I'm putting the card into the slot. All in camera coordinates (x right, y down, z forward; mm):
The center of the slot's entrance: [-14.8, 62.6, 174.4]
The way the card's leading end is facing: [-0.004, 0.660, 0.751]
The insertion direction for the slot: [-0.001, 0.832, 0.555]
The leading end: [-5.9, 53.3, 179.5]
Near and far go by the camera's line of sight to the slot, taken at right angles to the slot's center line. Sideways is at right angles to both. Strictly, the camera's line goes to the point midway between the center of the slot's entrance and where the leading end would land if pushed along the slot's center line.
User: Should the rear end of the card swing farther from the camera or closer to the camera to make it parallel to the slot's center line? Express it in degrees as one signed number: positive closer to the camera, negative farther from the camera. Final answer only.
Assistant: -15

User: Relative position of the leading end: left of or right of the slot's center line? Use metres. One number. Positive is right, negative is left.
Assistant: 0.0096

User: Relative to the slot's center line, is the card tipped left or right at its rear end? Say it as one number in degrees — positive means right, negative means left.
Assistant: -1

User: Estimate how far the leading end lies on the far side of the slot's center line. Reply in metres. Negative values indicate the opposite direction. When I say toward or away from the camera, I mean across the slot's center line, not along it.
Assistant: 0.0086
